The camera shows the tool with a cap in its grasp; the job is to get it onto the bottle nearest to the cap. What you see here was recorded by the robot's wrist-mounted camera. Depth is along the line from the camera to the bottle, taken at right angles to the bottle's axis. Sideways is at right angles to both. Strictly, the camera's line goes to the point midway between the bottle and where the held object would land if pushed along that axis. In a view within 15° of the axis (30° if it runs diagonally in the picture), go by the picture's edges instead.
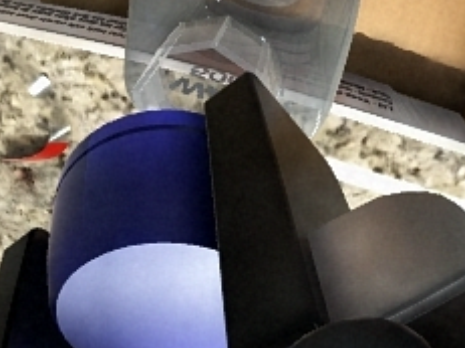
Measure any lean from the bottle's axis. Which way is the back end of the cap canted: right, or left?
It's canted right.

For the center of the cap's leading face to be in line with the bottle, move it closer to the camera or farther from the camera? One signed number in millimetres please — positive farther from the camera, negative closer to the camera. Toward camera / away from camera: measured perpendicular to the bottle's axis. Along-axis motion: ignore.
-3.5

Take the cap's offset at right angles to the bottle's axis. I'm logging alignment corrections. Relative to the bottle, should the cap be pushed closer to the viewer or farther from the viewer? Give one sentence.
It should be pushed closer to the viewer.

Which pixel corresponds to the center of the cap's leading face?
(166, 203)

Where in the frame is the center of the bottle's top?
(201, 108)

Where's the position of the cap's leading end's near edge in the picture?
(207, 111)

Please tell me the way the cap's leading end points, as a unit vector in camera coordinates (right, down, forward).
[-0.01, -0.57, 0.82]

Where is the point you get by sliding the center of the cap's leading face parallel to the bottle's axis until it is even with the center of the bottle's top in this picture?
(199, 126)

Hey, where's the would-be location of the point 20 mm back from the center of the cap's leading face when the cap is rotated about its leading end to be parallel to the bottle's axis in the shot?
(124, 300)

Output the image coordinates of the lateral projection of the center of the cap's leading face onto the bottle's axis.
(167, 182)
